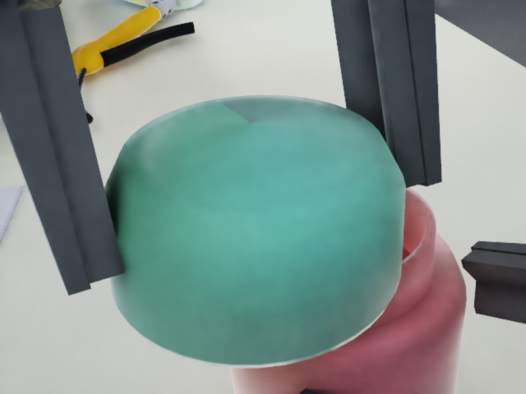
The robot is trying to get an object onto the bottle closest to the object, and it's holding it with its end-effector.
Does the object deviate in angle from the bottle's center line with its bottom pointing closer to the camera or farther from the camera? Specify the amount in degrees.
closer, 2 degrees

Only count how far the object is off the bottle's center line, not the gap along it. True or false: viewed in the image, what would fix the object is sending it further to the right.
True

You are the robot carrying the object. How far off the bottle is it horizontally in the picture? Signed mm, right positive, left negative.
-23.2 mm

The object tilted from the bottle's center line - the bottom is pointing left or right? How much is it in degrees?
left, 4 degrees

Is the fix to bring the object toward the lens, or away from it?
Away from the lens, 26.1 mm.

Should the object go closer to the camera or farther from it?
Farther

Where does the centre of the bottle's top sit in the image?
[338, 223]

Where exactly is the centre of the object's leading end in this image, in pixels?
[257, 266]

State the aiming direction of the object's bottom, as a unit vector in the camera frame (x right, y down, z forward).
[0.02, 0.85, 0.53]

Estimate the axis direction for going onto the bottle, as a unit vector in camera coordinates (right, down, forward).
[0.09, 0.82, 0.56]

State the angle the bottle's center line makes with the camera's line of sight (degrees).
53 degrees

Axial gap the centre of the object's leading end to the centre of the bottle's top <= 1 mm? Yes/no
no

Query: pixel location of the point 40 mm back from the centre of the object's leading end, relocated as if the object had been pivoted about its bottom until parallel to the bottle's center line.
[240, 130]

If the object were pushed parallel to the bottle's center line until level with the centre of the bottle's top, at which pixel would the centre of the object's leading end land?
[260, 288]
